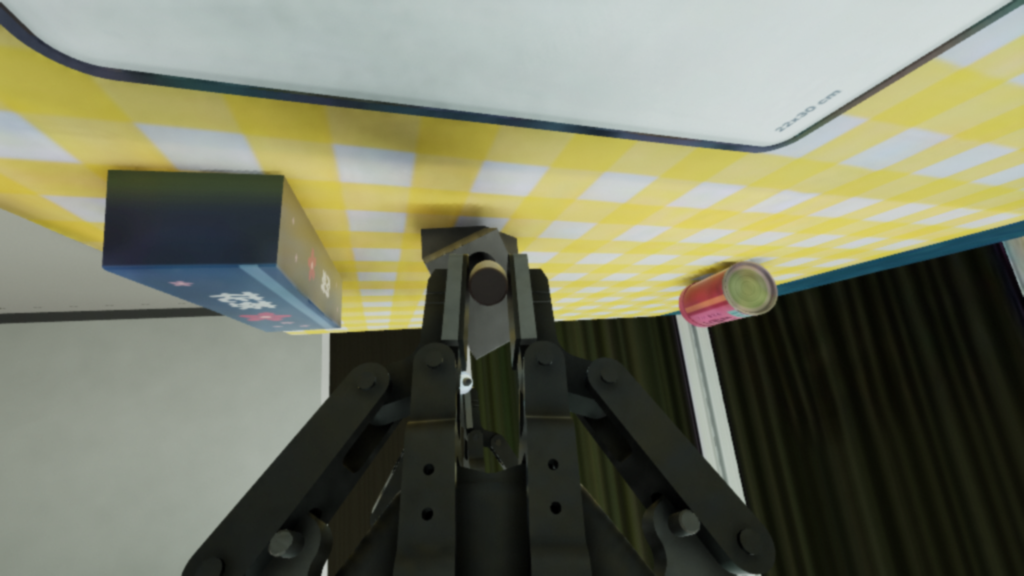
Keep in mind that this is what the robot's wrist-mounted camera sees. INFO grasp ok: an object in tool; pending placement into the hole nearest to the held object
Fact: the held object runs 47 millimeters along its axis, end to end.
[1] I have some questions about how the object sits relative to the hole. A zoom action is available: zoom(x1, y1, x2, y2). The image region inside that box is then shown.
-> zoom(440, 200, 580, 340)
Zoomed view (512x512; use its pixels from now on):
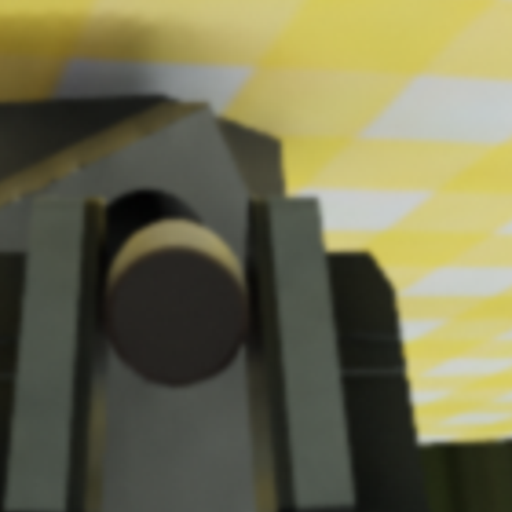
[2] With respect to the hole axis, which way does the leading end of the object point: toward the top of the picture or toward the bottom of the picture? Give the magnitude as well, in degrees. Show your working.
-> Leading end at (174, 281)
30 mm back along its center line: (175, 300)
If it were straight, that would be at (235, 316)
The difference has a component of 17.4 px toward the top of the picture
At about 9.47 px/mm, that's 17.4 / 9.47 = 1.8 mm
Its back end leans asin(1.8 / 30) = 3° that way, so its leading end points toward the bottom of the picture
Answer: 3 degrees down
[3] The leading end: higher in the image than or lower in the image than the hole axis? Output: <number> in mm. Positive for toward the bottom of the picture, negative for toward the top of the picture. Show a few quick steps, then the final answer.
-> Leading end at (174, 281), hole at (148, 250)
Gap along the axis ≈ 16.8 mm
Pushed straight in, it lands at (148, 266)
Its miss has a component of 16.4 px toward the bottom of the picture
Scale that way ≈ 7.31 px/mm
Offset = 16.4 / 7.31 = 2.2 mm
Answer: 2.2
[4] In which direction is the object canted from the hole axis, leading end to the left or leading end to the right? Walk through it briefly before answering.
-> Leading end at (174, 281)
30 mm back along its center line: (175, 300)
If it were straight, that would be at (235, 316)
The difference has a component of 58.5 px to the left
At about 9.32 px/mm, that's 58.5 / 9.32 = 6.3 mm
Its back end leans asin(6.3 / 30) = 12° that way, so its leading end points to the right
Answer: Right
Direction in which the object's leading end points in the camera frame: [-0.06, -0.09, 0.99]
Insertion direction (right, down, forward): [-0.27, -0.15, 0.95]
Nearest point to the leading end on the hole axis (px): (174, 263)
